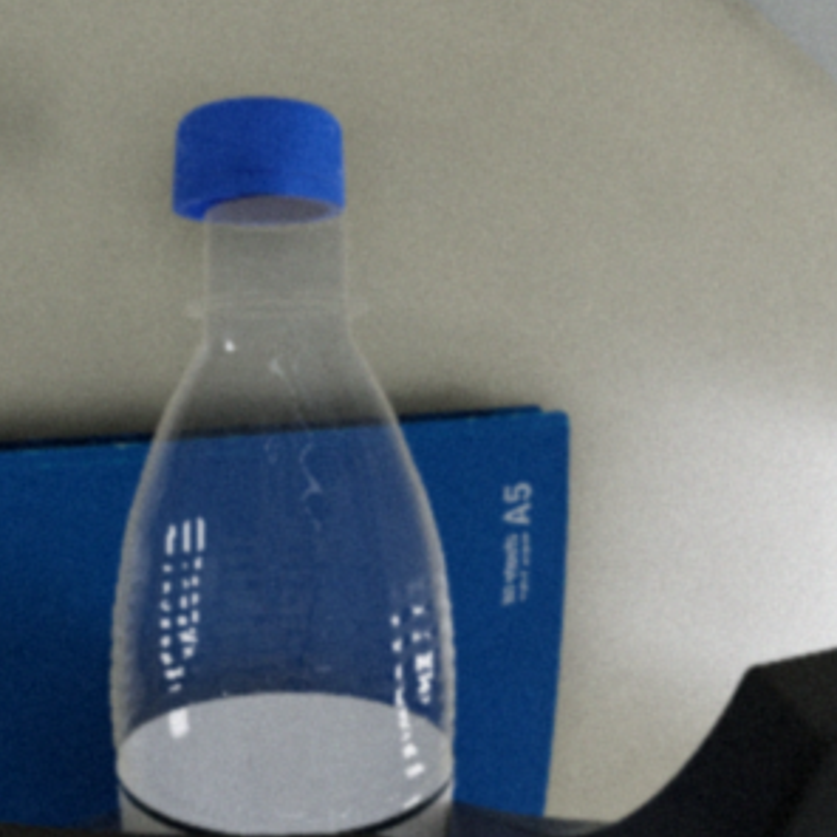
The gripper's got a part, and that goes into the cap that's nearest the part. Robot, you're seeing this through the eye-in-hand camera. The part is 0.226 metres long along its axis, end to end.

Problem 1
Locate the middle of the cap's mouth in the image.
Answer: [258, 210]
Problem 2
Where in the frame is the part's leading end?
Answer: [275, 215]
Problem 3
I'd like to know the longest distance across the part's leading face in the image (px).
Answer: 141 px
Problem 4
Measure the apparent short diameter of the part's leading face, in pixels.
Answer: 36 px
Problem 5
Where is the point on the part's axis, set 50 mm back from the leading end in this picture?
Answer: [280, 498]
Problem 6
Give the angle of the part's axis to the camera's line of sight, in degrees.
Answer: 75°
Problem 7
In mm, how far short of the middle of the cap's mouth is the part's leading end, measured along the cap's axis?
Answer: 1.5 mm
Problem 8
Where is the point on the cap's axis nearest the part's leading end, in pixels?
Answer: [258, 218]
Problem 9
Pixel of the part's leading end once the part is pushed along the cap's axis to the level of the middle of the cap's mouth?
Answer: [275, 207]
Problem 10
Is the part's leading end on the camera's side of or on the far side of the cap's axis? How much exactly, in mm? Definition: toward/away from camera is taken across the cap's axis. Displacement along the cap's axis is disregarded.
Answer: Hard to tell from this view: somewhere between 13.0 mm to the camera's side and 1.0 mm to the camera's side. A closer look or another angle would help.
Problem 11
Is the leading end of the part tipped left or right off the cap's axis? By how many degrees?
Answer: Left, 1°
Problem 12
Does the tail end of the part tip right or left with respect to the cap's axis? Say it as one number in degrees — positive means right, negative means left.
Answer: 1
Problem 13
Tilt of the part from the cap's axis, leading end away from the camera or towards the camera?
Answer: Away
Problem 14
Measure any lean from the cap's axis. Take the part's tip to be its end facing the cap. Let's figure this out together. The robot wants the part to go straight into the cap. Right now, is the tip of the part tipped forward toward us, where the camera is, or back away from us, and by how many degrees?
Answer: Back away from us, 4 degrees.
